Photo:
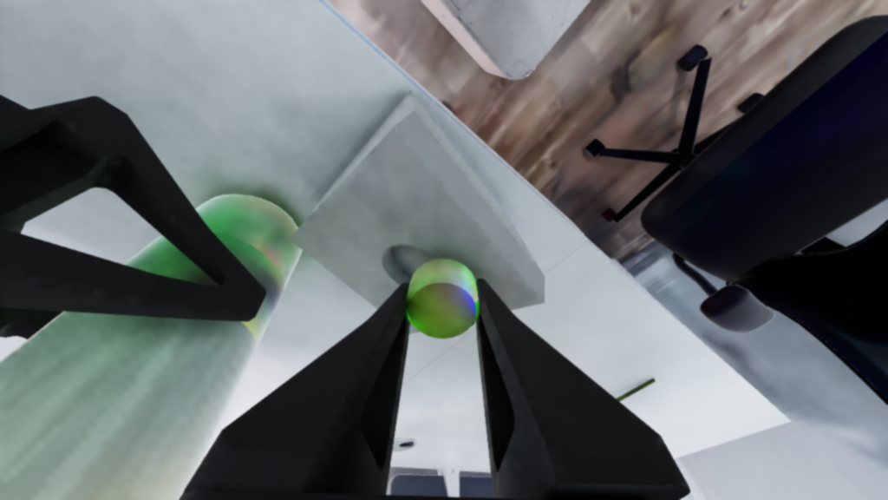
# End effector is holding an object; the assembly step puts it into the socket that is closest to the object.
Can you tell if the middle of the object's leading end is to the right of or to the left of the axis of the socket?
right

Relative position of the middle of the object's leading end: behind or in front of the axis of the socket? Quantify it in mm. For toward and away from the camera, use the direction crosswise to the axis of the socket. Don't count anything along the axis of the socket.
in front, 8.6 mm

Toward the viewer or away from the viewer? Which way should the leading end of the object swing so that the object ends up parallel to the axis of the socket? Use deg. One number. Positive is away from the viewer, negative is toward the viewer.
-23

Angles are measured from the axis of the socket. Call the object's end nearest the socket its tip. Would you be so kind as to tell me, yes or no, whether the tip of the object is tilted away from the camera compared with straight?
Yes

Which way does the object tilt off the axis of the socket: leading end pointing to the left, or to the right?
left

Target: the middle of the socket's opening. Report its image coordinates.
(413, 270)

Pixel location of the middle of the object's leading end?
(443, 288)

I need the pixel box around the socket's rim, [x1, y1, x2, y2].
[381, 244, 446, 292]

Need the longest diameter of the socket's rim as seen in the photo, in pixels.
69 px

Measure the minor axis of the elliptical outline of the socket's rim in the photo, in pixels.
42 px

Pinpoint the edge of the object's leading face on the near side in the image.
(454, 260)

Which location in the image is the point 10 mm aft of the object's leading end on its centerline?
(442, 301)

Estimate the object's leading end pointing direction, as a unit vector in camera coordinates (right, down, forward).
[0.02, -0.40, 0.91]

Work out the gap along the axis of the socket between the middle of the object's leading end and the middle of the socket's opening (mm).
9.5 mm

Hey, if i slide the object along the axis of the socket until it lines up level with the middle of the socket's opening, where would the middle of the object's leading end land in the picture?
(448, 273)

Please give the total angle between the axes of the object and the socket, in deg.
24°
